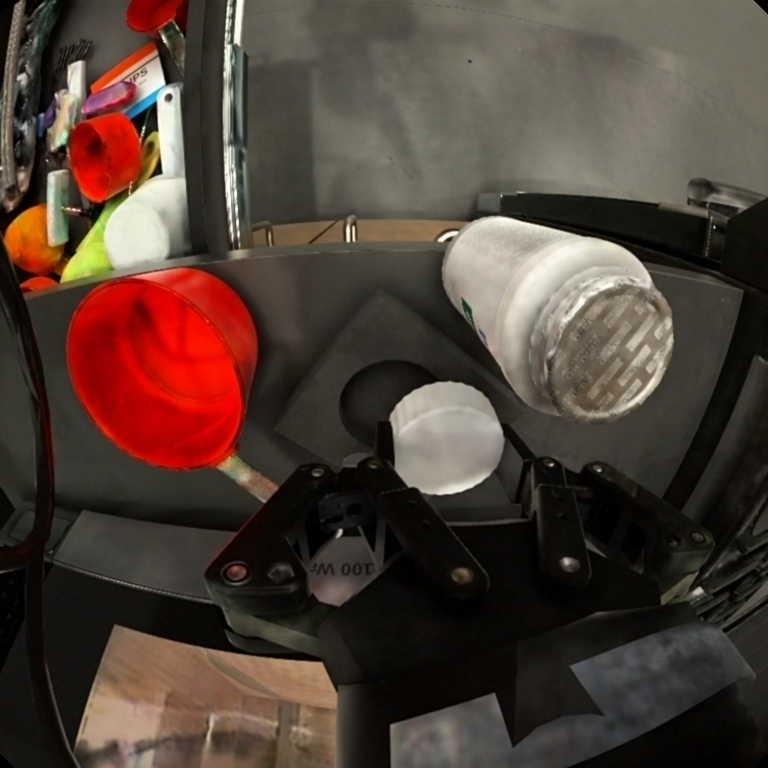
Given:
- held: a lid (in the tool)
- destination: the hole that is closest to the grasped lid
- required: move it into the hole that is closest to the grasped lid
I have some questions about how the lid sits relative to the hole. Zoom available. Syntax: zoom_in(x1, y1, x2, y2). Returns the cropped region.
zoom_in(260, 210, 610, 560)
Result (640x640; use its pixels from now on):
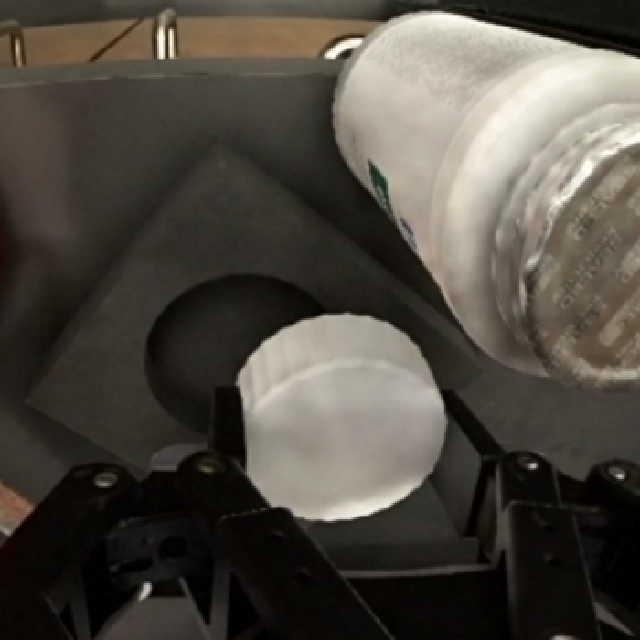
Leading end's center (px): [332, 400]
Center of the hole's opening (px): [243, 363]
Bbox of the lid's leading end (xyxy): [231, 312, 429, 473]
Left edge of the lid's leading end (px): [233, 419]
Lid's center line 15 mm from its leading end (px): [342, 438]
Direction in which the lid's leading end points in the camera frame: [-0.02, -0.50, 0.86]
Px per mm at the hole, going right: 3.8
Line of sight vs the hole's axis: 33 degrees
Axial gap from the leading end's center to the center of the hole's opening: 12.8 mm
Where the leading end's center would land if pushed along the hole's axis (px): [324, 372]
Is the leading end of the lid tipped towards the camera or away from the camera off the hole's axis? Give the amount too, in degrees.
Towards, 1 degree
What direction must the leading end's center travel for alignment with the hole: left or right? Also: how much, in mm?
Left, 20.9 mm
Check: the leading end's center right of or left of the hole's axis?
Right
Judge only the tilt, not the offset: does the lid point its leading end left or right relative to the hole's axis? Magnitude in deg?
Right, 1 degree
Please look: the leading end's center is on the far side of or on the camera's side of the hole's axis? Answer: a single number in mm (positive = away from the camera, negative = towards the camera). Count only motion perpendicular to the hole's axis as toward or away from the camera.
8.2
